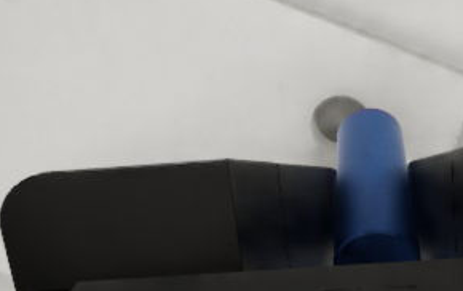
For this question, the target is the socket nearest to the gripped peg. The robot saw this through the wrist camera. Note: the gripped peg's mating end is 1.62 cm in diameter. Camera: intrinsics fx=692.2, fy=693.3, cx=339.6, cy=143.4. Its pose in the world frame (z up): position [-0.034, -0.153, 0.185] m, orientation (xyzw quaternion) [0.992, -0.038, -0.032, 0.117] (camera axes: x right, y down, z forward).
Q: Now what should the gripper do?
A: Swing the gripped peg's rear end 15 degrees toward the top of the picture, pivoting on its leading end. Move the gripped peg 8 mm to the left and 2 mm toward the bottom of the picture. Then guide it straight in.
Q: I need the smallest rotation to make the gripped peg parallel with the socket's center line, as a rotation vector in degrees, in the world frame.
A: [-15, 0, 0]
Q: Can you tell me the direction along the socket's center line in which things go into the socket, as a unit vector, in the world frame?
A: [0.00, 0.00, -1.00]
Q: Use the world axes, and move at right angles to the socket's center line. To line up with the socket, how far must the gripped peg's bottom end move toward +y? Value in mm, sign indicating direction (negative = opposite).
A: -1
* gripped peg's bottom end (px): (369, 136)
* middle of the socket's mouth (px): (340, 125)
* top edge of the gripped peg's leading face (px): (370, 106)
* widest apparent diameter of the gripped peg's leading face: 65 px
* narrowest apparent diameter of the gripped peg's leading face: 57 px
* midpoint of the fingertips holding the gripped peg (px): (379, 183)
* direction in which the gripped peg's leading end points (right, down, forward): [0.02, -0.48, 0.88]
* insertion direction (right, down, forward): [0.05, -0.24, 0.97]
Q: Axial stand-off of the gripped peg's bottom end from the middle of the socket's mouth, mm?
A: Unclear from nearly end-on: probably 17 to 37 mm. A look from the side would help.
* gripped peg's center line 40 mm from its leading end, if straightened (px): (367, 184)
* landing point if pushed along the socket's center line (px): (370, 119)
